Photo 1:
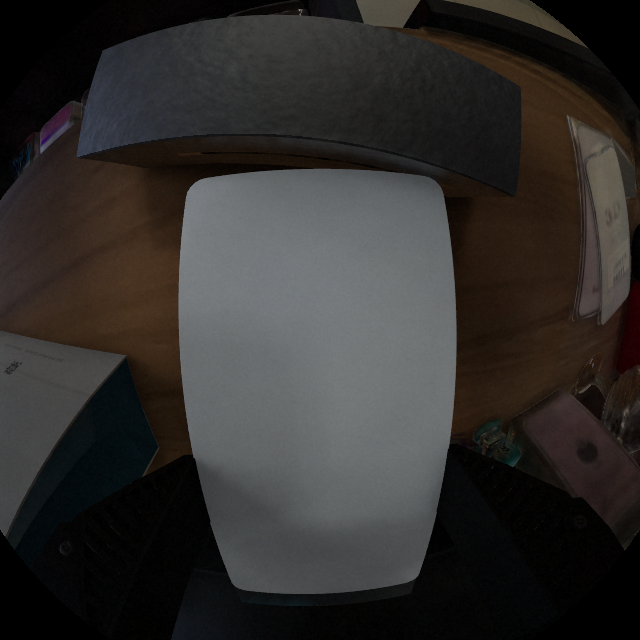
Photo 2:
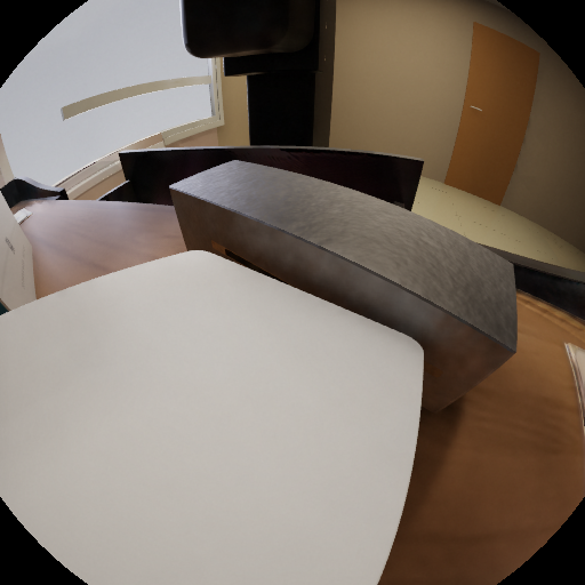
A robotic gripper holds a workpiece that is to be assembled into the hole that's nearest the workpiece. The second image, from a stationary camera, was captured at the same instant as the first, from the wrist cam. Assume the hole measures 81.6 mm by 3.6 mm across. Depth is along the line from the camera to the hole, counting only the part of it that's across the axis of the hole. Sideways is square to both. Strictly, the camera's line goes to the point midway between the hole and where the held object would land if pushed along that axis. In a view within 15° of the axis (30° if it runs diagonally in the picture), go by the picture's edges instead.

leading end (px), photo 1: (315, 170)
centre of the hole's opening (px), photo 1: (318, 158)
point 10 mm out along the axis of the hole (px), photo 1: (314, 186)
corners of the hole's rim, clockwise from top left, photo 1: (199, 152), (434, 181), (430, 182), (202, 154)
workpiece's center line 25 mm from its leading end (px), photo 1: (317, 247)
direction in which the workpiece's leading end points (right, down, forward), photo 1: [-0.03, -1.00, 0.00]
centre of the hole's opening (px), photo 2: (304, 297)
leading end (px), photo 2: (293, 290)
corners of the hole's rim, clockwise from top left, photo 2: (224, 247), (417, 357), (413, 363), (225, 254)
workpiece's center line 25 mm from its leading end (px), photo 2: (240, 325)
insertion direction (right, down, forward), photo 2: [0.62, -0.57, 0.54]
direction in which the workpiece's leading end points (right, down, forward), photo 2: [0.46, -0.30, 0.83]
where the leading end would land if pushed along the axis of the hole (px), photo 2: (304, 280)
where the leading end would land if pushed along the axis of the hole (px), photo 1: (318, 153)
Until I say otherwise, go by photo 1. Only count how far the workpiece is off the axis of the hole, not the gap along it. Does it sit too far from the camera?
No.
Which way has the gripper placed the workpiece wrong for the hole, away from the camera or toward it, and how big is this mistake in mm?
Toward the camera, 7 mm.
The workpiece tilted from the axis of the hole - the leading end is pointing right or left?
left
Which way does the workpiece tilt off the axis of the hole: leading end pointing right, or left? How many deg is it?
7 deg left
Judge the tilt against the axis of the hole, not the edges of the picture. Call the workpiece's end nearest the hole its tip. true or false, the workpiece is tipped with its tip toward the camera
false
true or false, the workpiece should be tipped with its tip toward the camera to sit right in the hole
true
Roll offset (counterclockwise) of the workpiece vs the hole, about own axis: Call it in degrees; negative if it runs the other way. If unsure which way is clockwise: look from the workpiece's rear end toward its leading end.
2
